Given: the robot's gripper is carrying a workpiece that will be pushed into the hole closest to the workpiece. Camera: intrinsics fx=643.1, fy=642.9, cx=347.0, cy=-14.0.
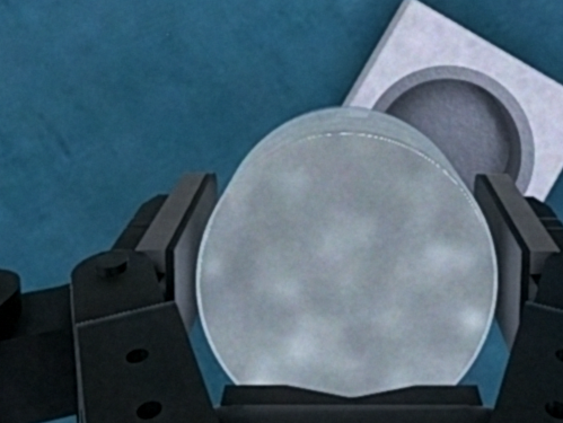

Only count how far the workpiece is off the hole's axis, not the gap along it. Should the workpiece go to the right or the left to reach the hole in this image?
The right
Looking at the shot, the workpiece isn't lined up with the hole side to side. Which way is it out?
Left
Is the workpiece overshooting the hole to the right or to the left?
left
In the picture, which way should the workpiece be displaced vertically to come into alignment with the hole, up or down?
Down
